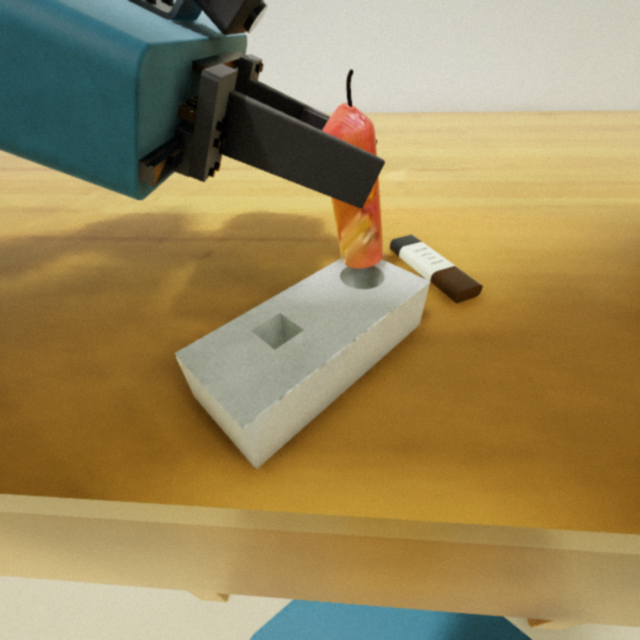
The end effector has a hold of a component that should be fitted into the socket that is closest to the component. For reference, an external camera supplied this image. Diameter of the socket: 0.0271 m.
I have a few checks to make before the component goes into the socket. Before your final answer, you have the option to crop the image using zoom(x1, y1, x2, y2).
zoom(210, 50, 470, 310)
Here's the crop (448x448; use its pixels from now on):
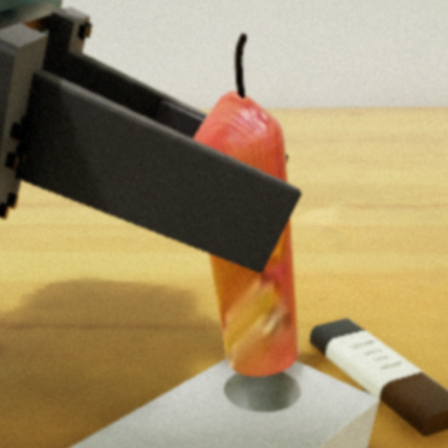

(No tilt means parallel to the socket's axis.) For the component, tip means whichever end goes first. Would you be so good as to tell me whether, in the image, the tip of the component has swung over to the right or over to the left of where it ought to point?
It has swung 9° over to the right.

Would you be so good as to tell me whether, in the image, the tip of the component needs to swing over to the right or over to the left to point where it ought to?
It needs to swing 9° over to the left.

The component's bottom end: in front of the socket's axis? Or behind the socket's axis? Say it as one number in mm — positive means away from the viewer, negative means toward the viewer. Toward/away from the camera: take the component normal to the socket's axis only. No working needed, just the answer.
12

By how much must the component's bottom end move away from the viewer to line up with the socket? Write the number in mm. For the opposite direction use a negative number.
-12

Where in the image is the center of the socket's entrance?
(262, 389)

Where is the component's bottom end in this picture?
(263, 356)

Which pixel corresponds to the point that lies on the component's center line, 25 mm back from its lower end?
(255, 291)

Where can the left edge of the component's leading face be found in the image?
(227, 359)

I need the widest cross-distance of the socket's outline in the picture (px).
77

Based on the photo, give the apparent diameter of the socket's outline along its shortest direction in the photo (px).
43

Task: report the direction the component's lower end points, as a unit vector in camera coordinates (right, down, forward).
[0.18, 0.73, 0.66]

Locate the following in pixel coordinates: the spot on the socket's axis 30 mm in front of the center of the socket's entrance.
(268, 310)

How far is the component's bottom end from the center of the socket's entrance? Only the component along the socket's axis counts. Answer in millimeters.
6 mm

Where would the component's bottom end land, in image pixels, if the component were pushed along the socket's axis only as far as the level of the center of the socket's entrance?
(261, 370)

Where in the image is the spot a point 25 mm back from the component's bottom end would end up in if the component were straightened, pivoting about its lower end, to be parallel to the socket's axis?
(268, 290)
